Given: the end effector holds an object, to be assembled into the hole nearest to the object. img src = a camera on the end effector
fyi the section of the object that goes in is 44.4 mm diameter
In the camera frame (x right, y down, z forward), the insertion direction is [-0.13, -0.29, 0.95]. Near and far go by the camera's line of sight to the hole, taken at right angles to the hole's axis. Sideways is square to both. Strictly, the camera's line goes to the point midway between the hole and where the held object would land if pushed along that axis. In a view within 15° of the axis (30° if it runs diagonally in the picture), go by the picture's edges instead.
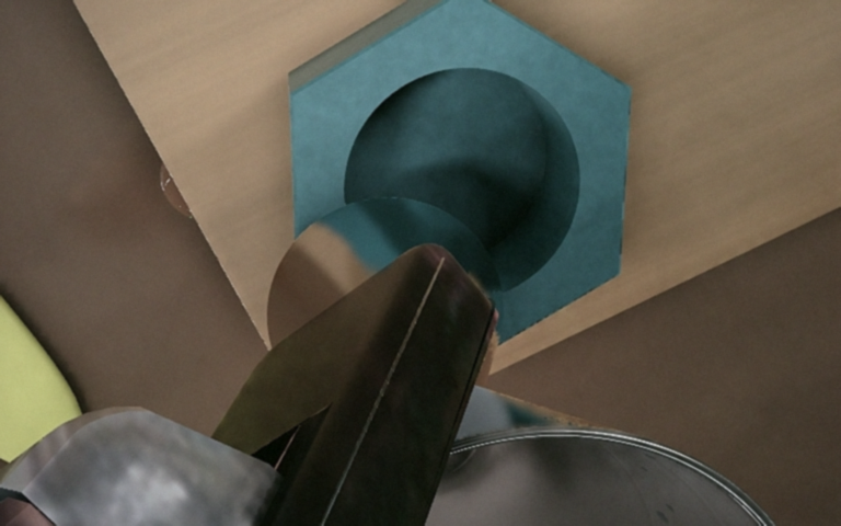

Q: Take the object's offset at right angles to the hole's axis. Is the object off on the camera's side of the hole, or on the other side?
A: the other side

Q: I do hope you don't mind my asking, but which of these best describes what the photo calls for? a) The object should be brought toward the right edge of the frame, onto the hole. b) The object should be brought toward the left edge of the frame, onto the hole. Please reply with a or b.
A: a

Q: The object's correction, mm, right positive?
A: 23 mm

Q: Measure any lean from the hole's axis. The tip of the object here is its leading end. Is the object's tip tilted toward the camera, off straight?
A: No.

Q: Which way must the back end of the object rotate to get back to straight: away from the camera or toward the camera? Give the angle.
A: Away from the camera, 4°
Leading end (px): [386, 314]
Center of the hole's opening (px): [463, 188]
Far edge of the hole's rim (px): [509, 289]
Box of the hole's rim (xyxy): [343, 67, 579, 301]
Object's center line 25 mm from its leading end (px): [401, 355]
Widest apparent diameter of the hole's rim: 240 px
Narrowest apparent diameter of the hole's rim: 228 px
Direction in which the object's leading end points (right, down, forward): [-0.13, -0.22, 0.97]

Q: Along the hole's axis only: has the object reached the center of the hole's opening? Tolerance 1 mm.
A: No
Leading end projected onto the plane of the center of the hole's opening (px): [383, 304]
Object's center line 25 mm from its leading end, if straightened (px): [402, 366]
